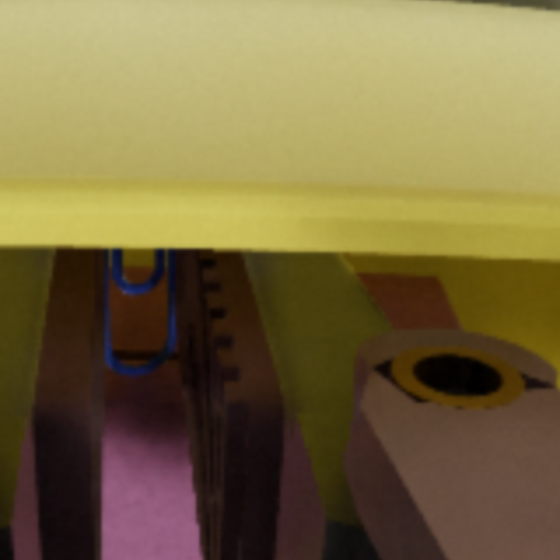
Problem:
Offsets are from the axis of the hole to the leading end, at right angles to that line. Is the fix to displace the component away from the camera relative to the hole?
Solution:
Yes
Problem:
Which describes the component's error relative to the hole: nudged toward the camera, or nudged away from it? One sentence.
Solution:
It's nudged toward the camera.
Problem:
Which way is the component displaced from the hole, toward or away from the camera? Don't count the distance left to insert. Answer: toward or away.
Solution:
toward
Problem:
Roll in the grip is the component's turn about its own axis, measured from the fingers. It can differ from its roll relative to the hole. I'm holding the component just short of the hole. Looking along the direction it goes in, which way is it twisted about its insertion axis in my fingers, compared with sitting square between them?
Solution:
Counterclockwise
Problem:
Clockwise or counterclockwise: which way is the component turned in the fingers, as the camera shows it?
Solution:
counterclockwise
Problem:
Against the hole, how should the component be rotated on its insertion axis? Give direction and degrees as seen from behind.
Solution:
Clockwise 26°
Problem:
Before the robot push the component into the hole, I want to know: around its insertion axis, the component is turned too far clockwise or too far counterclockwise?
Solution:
Too far counterclockwise
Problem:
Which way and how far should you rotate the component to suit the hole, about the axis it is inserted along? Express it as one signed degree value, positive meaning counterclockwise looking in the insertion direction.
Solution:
-26°
